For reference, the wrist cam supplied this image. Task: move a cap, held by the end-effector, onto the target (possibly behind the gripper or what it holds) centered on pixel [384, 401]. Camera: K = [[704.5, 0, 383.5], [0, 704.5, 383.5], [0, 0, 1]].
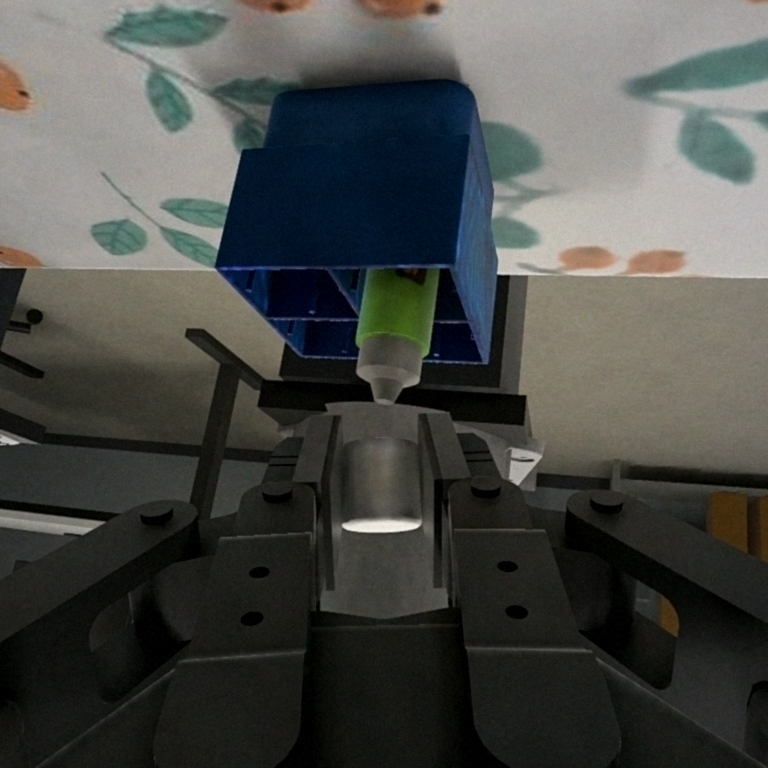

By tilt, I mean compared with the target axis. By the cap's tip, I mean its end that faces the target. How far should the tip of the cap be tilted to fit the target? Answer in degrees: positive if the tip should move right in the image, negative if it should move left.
+9°
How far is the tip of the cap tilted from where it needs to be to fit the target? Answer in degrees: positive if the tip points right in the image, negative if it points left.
-9°
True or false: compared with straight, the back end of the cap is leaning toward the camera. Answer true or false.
true
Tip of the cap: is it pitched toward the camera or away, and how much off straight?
Away, 2°
